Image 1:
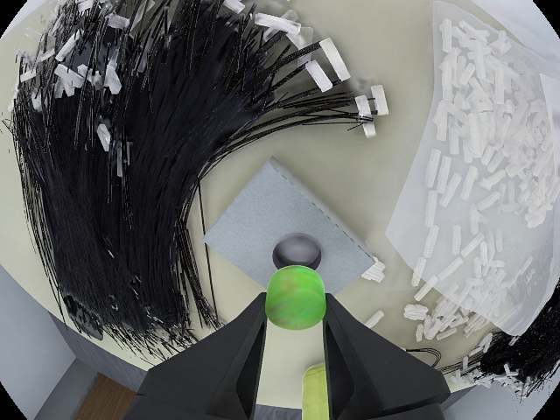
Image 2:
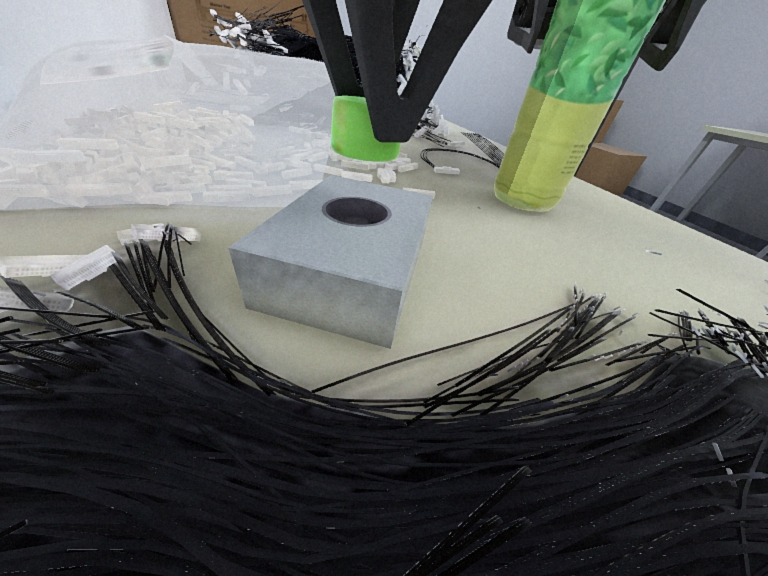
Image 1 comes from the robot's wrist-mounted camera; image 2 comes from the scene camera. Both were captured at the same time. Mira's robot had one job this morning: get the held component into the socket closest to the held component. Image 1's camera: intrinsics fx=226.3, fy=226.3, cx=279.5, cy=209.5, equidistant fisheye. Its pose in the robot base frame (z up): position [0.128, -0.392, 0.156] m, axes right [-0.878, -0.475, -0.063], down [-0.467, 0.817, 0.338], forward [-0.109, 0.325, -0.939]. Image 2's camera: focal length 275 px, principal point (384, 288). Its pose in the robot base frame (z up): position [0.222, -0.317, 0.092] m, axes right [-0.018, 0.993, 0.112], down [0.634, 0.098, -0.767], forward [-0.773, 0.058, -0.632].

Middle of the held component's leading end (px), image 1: (295, 287)
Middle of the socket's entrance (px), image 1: (296, 257)
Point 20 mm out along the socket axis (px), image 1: (297, 276)
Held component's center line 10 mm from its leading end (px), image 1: (295, 299)
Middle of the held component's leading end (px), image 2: (365, 151)
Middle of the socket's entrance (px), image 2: (357, 210)
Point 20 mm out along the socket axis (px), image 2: (359, 169)
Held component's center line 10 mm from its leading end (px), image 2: (367, 126)
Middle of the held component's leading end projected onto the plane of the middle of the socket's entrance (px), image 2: (361, 210)
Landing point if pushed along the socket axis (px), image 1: (295, 260)
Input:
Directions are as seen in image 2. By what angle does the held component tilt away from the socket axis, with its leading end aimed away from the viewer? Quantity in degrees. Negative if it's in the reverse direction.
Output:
-1
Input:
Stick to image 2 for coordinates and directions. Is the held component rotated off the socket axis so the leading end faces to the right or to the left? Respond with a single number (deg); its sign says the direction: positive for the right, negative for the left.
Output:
-1
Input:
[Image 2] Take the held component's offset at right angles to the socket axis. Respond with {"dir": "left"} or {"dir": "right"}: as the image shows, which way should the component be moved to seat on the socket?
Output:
{"dir": "left"}
